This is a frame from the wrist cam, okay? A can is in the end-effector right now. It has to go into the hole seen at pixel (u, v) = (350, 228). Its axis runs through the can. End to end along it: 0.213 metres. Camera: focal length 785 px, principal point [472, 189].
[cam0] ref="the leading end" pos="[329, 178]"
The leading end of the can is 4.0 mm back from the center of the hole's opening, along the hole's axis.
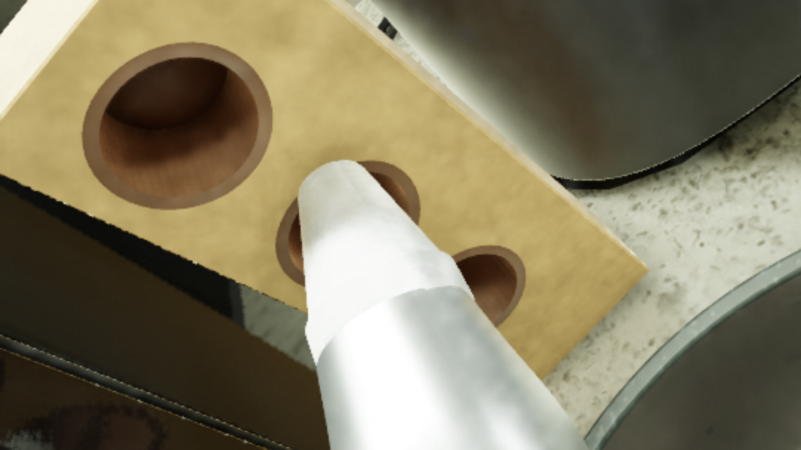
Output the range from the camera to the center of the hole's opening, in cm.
22.0 cm

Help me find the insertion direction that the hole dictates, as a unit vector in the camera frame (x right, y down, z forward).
[-0.44, -0.52, 0.73]

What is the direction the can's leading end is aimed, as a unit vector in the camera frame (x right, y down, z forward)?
[-0.43, -0.76, 0.48]

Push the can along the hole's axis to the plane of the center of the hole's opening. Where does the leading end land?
[324, 170]

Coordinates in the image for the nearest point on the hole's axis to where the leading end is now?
[355, 236]

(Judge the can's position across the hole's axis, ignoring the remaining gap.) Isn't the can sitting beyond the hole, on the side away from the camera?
No

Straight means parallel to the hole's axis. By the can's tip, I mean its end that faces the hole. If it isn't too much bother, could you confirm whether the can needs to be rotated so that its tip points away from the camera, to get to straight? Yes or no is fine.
Yes

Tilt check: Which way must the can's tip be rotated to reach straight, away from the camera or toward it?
The tip must be rotated 19° away from the camera.
